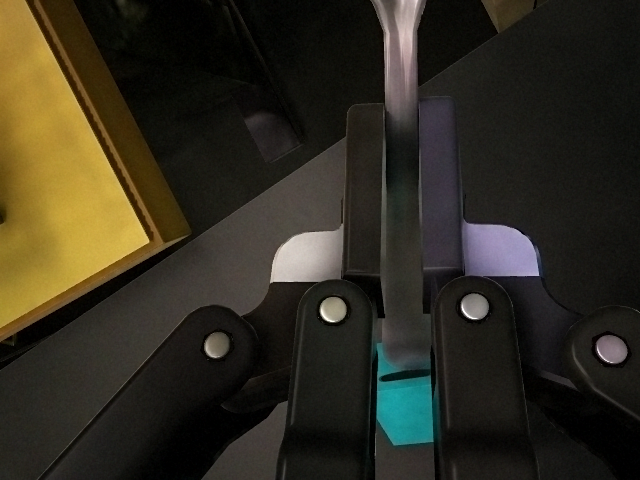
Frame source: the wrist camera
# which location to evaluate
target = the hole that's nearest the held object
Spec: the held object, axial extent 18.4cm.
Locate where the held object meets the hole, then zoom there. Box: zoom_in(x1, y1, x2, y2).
zoom_in(320, 270, 470, 420)
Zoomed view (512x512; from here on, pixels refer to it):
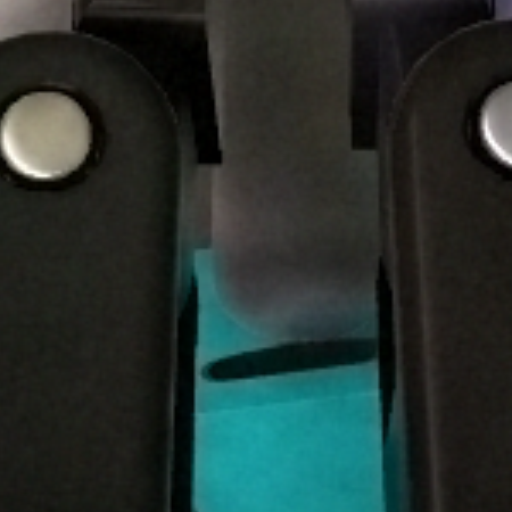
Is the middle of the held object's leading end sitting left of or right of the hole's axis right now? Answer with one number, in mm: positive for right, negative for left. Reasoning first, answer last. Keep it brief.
Leading end at (301, 334), hole at (292, 358)
Gap along the axis ≈ 3.2 mm
Pushed straight in, it lands at (311, 354)
Its miss has a component of 18.7 px right
Scale that way ≈ 10.75 px/mm
Offset = 18.7 / 10.75 = 1.7 mm
Answer: 1.7
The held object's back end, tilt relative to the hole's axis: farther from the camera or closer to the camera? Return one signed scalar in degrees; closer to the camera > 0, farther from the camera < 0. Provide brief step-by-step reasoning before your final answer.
Leading end at (301, 334)
30 mm back along its center line: (291, 143)
If it were straight, that would be at (195, 131)
The difference has a component of 44.8 px closer to the camera
At about 8.98 px/mm, that's 44.8 / 8.98 = 5.0 mm
Its back end leans asin(5.0 / 30) = 10° that way, so its leading end points farther from the camera
Answer: 10
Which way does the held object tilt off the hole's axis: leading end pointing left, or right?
Left
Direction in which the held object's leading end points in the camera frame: [0.13, 0.67, 0.73]
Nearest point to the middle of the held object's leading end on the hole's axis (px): (281, 338)
